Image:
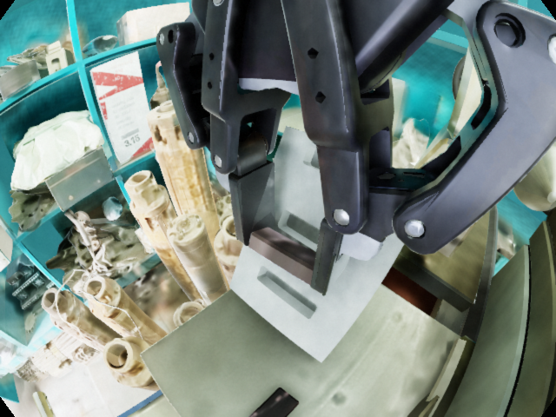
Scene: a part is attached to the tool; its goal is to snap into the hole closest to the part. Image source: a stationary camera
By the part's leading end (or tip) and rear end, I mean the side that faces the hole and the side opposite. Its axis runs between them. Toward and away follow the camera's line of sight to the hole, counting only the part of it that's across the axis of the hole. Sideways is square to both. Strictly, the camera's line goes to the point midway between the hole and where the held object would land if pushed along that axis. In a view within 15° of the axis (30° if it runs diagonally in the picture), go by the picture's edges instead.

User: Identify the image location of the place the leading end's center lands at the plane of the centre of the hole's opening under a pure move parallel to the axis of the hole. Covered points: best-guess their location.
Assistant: (301, 247)
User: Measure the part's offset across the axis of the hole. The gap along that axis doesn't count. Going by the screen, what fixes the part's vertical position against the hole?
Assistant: Bring it higher
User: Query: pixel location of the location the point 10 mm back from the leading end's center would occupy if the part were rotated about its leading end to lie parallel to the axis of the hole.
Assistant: (284, 254)
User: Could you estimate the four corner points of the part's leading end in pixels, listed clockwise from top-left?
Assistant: (267, 225), (332, 260), (326, 276), (263, 240)
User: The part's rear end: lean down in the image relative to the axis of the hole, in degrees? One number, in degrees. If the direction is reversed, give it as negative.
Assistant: 3
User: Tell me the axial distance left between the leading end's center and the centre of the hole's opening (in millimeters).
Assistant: 6 mm
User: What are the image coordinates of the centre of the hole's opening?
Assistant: (311, 236)
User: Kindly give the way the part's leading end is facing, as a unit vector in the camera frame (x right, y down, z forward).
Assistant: [0.57, -0.11, 0.81]
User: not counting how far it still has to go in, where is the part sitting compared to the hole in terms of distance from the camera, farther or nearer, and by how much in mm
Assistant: farther, 7 mm
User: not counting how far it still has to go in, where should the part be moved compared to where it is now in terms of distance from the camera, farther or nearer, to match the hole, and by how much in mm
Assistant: nearer, 7 mm
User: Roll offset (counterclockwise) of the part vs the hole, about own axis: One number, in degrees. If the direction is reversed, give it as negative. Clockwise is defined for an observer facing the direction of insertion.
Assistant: 4
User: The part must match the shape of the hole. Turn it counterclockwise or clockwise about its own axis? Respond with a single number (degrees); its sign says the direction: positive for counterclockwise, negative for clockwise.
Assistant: -4
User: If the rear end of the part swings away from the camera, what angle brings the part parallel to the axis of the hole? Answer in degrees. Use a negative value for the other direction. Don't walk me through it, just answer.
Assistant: -2
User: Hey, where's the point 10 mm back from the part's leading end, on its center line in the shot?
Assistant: (284, 255)
